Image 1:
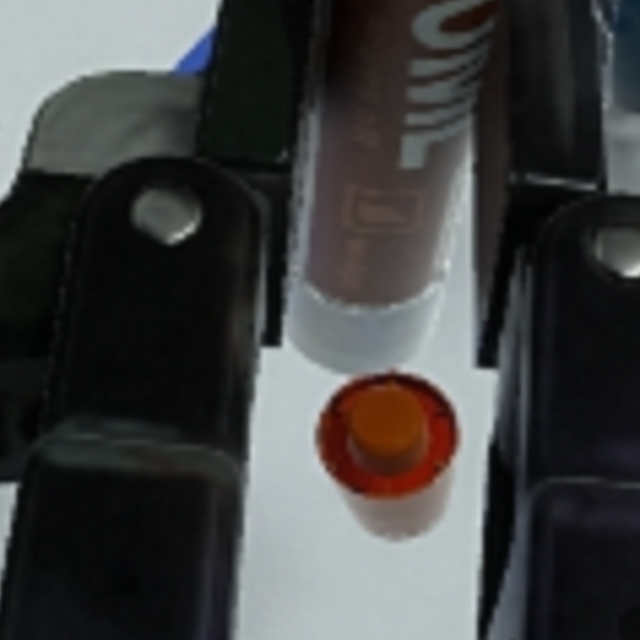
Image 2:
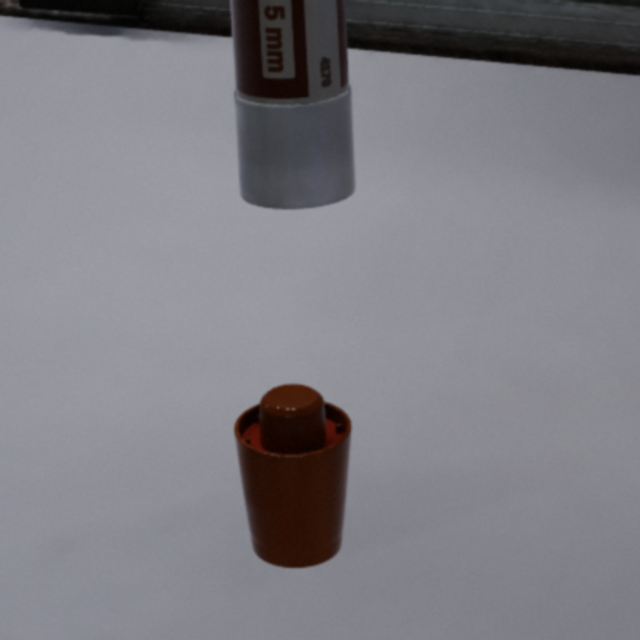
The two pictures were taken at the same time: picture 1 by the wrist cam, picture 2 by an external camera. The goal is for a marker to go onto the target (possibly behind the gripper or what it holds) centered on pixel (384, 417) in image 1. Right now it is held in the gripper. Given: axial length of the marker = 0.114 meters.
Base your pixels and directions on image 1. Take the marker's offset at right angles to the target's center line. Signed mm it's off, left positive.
0.7 mm

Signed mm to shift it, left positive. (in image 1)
-0.7 mm

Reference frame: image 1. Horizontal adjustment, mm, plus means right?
0.7 mm

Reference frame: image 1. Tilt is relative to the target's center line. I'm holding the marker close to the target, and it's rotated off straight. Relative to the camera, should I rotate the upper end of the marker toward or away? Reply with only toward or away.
away

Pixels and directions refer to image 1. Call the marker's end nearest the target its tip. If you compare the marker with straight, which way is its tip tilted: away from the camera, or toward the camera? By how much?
Away from the camera, 3 degrees

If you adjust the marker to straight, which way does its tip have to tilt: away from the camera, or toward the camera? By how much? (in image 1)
Toward the camera, 3 degrees

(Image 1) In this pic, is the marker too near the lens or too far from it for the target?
Too near

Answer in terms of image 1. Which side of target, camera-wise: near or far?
Near.

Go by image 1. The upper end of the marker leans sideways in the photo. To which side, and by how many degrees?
Right, 8°

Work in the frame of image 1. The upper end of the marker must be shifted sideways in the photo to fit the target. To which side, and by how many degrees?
Left, 8°
